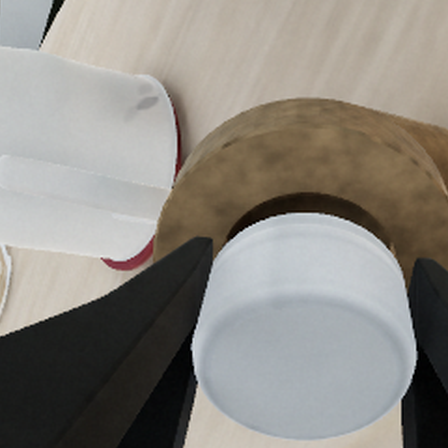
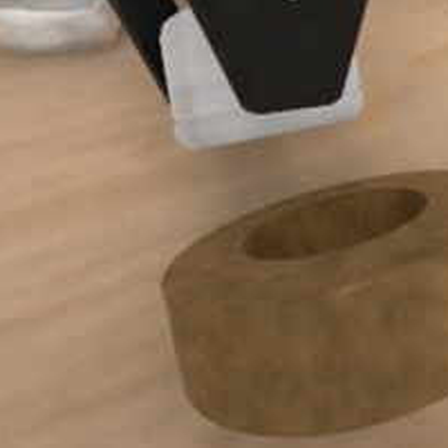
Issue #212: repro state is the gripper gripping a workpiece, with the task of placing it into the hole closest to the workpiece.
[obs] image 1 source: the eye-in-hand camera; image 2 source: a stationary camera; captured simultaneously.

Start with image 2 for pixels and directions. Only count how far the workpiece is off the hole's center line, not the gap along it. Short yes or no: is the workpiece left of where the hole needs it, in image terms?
Yes
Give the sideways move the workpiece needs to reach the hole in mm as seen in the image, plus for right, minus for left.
+6.8 mm
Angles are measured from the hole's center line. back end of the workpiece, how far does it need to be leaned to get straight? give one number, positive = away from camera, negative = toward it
-2°
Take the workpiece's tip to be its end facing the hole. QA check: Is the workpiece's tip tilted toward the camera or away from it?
The tip is tilted 2° toward the camera.
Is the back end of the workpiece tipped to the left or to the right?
right
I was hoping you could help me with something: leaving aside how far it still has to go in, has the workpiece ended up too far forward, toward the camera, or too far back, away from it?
forward
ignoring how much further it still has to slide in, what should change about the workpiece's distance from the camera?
make it farther
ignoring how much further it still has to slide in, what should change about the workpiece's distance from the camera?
make it farther
